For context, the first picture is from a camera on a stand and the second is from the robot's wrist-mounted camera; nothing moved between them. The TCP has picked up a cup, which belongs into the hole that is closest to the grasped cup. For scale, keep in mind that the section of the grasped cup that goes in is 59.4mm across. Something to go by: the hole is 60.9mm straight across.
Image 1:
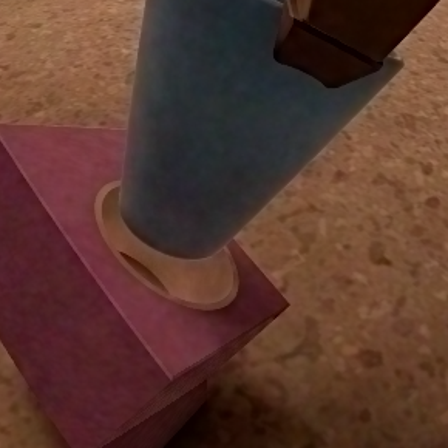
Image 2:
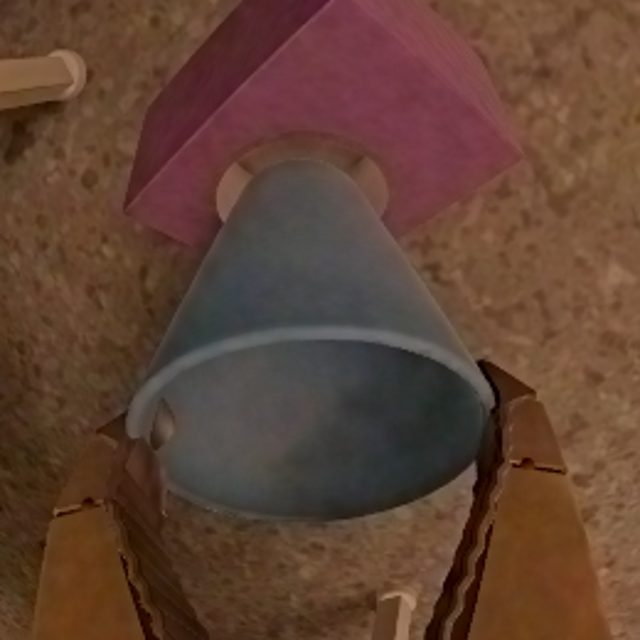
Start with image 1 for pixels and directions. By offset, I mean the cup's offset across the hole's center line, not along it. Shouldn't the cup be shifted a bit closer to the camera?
No

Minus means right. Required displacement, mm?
-3.9 mm

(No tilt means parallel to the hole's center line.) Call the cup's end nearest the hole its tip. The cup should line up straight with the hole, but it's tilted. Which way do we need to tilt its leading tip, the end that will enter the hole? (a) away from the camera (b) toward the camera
b

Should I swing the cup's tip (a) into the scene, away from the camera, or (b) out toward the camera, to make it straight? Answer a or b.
b

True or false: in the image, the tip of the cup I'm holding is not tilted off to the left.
True

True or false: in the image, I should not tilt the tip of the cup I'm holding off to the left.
False

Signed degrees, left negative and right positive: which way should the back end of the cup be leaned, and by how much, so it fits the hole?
+11°
